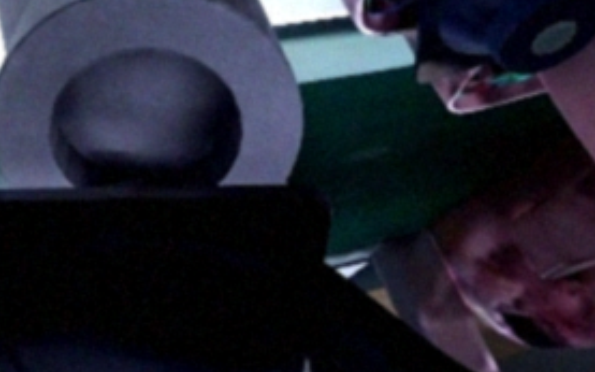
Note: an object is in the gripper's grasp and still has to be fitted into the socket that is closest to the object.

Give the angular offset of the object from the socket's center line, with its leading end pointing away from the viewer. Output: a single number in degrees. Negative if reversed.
-4.4
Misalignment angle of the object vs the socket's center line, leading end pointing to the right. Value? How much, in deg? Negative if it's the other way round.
0.0
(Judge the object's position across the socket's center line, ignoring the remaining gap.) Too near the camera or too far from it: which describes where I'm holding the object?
Too far from it.
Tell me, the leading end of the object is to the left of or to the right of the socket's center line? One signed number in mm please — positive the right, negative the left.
-0.1
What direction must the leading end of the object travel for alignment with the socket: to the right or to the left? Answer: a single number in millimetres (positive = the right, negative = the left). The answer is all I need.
0.1
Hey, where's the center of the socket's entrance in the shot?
x=145, y=135
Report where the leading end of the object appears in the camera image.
x=147, y=232
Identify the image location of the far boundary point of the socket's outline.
x=147, y=213
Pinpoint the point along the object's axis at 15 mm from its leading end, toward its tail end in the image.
x=149, y=296
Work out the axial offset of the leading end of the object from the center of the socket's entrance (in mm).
29.3
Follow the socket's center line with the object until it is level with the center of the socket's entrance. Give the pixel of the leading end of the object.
x=144, y=146
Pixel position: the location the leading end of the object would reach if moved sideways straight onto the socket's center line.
x=147, y=220
